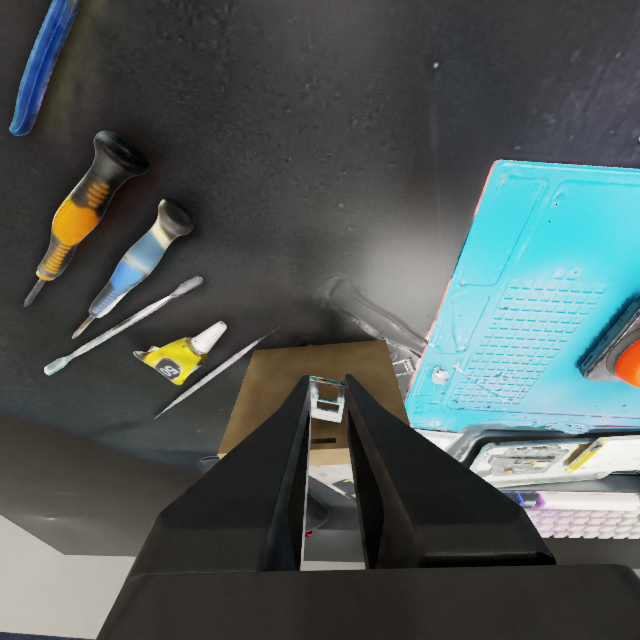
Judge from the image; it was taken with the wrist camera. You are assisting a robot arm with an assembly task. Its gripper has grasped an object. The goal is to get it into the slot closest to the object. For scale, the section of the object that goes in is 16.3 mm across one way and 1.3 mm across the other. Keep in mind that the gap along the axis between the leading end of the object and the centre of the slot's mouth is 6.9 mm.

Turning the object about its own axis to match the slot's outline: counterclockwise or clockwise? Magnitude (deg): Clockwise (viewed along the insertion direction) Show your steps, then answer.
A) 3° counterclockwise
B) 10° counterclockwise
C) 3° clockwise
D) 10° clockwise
Across its leading end, its midline runs from (311, 416) to (340, 422)
Matched to the slot, that would run from (311, 418) to (340, 419)
So it's rolled about 10° clockwise
=> B
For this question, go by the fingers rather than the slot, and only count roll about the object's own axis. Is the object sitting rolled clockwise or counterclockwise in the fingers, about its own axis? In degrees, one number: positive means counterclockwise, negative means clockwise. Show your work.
Across its leading end, its midline runs from (311, 416) to (340, 422)
Square in the fingers, that would run from (311, 419) to (340, 419)
So it's rolled about 12° clockwise
=> -12
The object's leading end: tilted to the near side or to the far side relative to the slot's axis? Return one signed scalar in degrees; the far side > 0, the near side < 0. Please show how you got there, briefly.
Leading end at (325, 419)
30 mm back along its center line: (328, 389)
If it were straight, that would be at (318, 379)
The difference has a component of 10.6 px to the near side
At about 1.68 px/mm, that's 10.6 / 1.68 = 6.3 mm
Its rear end leans asin(6.3 / 30) = 12° that way, so its leading end points to the far side
=> 12
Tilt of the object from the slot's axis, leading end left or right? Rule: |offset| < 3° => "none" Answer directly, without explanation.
left
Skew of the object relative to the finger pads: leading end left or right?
left
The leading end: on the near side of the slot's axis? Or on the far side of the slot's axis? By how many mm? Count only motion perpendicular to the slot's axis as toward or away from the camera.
far side, 6.9 mm
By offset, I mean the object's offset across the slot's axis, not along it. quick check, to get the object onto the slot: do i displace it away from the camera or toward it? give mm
toward the camera, 6.9 mm
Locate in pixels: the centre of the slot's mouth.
(318, 441)
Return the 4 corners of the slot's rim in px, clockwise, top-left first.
(302, 439), (335, 437), (335, 442), (302, 444)
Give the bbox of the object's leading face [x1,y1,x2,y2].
[311, 415, 340, 423]
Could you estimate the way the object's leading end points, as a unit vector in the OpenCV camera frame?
[-0.02, 0.70, 0.71]
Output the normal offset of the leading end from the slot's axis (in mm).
9.1 mm
